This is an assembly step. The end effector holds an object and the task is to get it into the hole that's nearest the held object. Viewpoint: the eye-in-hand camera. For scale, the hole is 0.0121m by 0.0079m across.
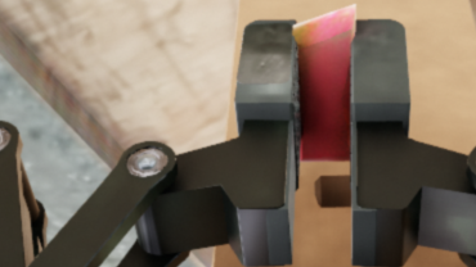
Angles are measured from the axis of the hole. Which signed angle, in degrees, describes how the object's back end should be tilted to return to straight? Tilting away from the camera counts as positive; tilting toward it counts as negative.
-2°

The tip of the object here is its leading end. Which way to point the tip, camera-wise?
Away from the camera.

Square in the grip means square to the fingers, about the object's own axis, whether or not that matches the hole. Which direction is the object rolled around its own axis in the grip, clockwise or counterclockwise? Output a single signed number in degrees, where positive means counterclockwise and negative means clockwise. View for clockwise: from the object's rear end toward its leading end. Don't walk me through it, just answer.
0
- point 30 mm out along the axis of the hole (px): (350,46)
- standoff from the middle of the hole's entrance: 12 mm

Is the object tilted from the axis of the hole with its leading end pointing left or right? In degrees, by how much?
0 degrees
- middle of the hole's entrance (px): (350,190)

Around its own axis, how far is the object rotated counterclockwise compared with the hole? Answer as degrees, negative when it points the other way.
-2
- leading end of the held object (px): (326,157)
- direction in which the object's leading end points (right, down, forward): [0.03, 0.81, 0.59]
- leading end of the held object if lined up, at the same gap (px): (350,139)

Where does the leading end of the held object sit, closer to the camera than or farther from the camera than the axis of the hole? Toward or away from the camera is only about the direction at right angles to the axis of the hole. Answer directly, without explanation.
closer

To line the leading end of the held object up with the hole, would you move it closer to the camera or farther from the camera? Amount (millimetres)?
farther, 5 mm
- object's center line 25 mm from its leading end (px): (323,23)
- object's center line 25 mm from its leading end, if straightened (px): (324,27)
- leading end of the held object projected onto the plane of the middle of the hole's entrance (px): (326,209)
